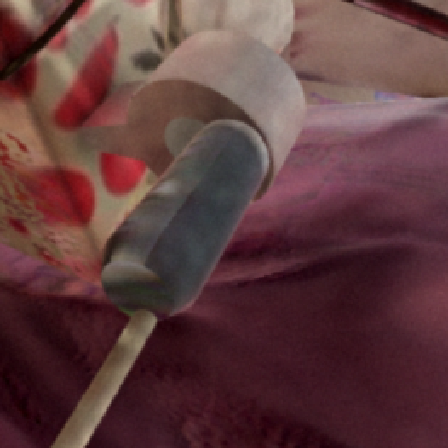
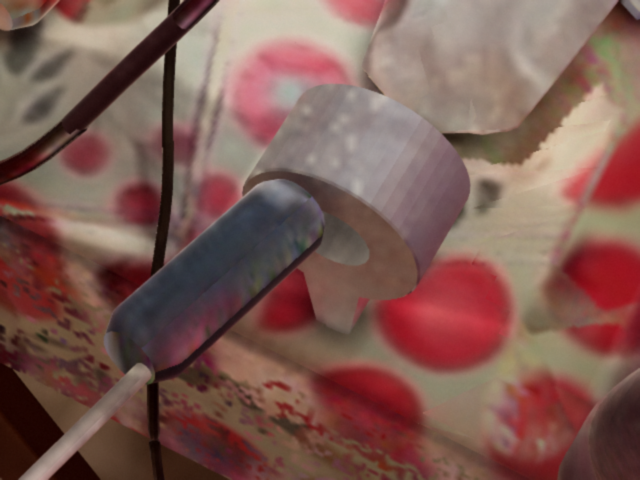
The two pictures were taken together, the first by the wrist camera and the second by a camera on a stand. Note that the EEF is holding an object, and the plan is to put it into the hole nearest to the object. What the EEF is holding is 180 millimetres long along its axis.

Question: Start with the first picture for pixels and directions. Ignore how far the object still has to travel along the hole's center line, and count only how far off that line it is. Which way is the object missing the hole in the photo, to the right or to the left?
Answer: It's missing it to the right.
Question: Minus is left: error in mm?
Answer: 9.7 mm
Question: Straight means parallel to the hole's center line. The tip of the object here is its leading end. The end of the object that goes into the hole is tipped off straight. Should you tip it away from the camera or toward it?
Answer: toward
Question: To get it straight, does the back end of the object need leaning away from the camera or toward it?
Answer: Away from the camera
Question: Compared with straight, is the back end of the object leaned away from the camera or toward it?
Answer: Toward the camera
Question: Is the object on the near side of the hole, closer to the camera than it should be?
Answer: Yes
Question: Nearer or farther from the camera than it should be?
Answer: nearer
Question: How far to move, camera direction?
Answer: 15.9 mm away from the camera.
